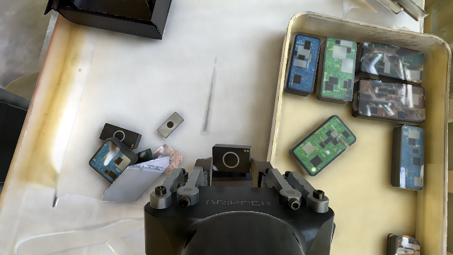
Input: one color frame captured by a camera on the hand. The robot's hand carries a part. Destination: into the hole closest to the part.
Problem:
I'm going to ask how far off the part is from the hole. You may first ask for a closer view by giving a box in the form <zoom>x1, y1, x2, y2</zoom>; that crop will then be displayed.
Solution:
<zoom>200, 100, 300, 200</zoom>
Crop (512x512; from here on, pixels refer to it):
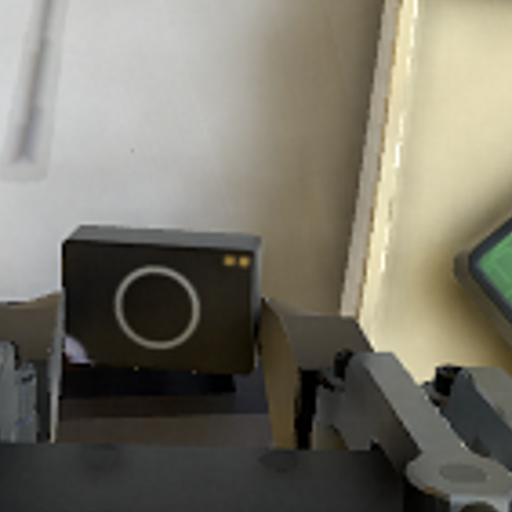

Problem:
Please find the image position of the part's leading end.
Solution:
(162, 359)

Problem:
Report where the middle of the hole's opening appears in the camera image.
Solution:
(136, 382)

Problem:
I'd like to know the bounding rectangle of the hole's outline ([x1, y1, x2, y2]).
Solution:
[38, 365, 236, 399]

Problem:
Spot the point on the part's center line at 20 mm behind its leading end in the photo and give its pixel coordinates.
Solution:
(162, 257)

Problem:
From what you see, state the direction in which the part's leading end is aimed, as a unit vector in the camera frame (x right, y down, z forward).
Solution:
[0.00, 0.98, 0.20]

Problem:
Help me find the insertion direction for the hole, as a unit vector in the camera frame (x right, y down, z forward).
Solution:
[0.03, 0.96, 0.27]

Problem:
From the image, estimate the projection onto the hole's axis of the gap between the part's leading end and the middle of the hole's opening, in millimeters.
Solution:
5 mm

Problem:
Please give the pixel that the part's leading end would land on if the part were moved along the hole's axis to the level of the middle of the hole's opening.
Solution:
(162, 382)

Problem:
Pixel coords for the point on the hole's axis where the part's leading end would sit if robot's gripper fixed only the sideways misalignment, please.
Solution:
(136, 358)

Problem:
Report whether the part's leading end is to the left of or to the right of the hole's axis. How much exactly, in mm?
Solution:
right, 5 mm

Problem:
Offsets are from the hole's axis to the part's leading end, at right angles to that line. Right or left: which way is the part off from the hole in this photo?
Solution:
It's off to the right.

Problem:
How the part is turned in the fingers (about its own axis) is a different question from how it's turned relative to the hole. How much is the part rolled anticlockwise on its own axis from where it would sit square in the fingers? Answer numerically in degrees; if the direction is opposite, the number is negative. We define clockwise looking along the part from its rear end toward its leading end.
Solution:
-13

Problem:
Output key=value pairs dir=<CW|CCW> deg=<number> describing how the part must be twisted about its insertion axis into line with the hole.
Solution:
dir=CCW deg=13

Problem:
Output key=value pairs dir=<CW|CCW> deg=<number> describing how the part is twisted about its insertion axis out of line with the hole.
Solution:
dir=CW deg=13

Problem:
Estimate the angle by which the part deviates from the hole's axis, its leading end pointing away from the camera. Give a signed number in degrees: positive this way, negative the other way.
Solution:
-4
